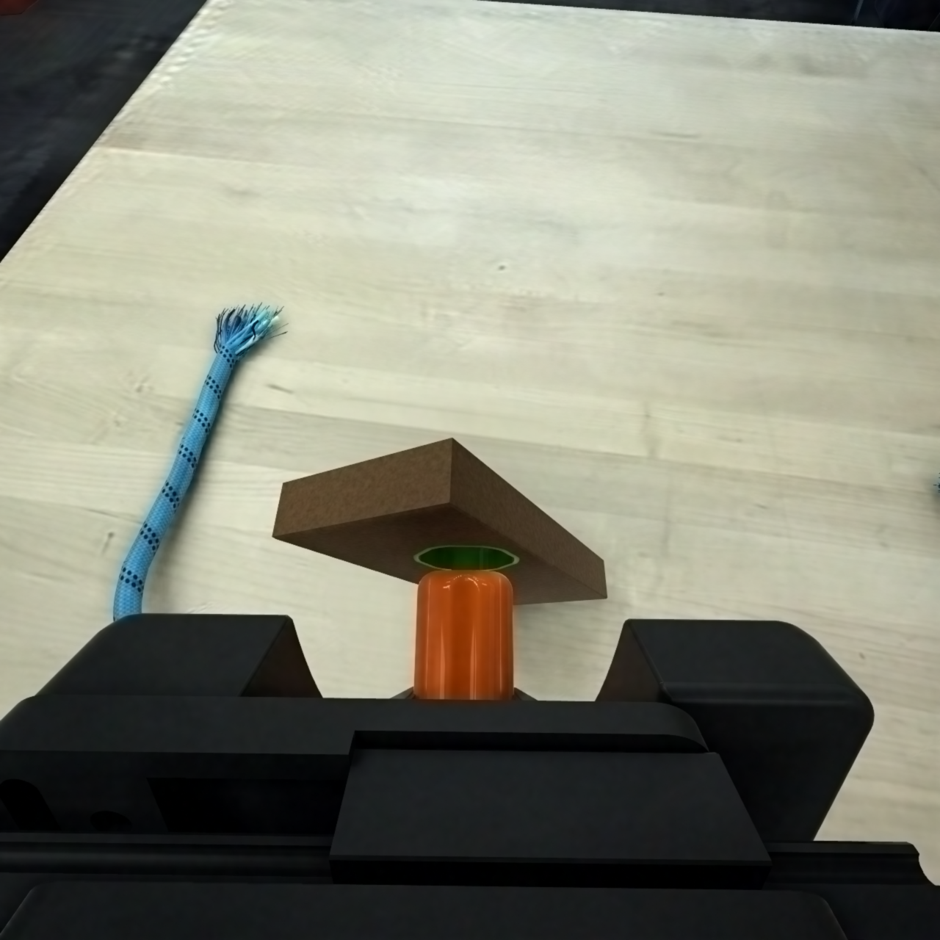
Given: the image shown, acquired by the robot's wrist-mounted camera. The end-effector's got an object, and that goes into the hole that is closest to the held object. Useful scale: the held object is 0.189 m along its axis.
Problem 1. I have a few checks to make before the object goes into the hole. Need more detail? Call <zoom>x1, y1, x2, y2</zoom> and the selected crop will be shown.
<zoom>320, 450, 620, 750</zoom>
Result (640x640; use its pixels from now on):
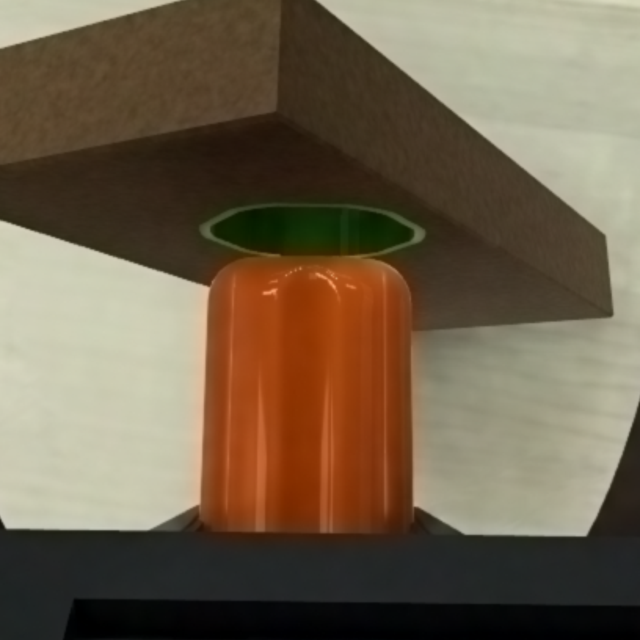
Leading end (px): (310, 258)
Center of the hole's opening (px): (312, 233)
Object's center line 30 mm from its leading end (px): (306, 479)
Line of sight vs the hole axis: 75.7 degrees
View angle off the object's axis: 87.8 degrees
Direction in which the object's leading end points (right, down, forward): [0.01, -0.97, 0.25]
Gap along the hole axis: 9 mm
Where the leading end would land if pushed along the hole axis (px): (311, 199)
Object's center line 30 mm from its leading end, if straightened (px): (304, 482)
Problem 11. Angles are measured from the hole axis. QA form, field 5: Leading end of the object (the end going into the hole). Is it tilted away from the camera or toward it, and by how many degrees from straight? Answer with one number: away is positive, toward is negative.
-10.8°
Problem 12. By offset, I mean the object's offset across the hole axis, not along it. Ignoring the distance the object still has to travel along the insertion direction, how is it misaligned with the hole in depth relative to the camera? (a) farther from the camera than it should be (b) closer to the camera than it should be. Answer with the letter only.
b
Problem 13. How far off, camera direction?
20 mm too close to the camera.
